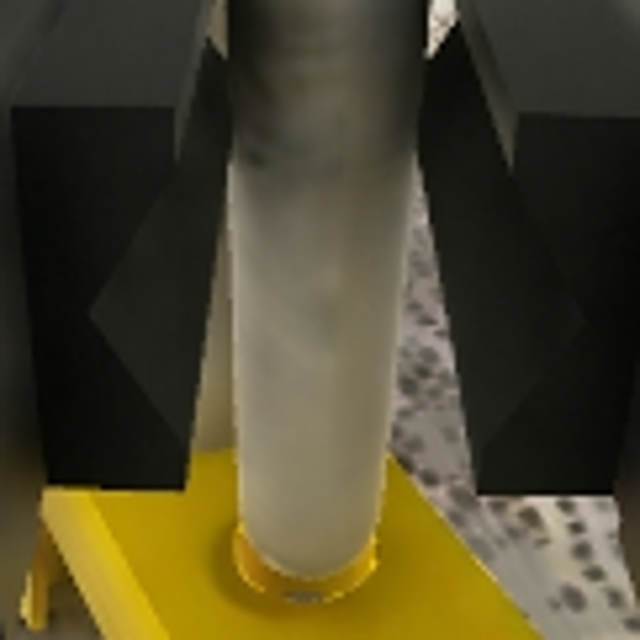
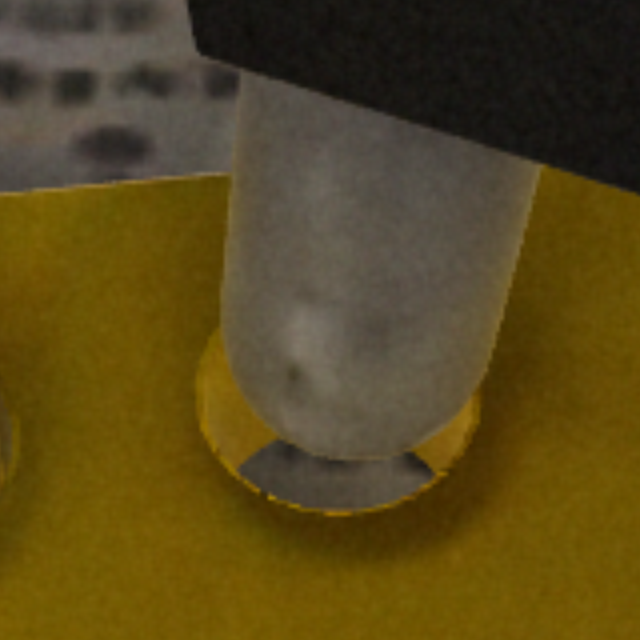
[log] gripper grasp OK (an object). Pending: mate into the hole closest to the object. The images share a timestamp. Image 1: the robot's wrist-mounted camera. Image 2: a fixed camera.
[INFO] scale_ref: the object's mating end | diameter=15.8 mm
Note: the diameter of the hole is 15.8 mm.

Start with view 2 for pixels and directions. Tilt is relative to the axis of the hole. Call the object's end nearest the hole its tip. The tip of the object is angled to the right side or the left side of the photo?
It is angled to the left side.
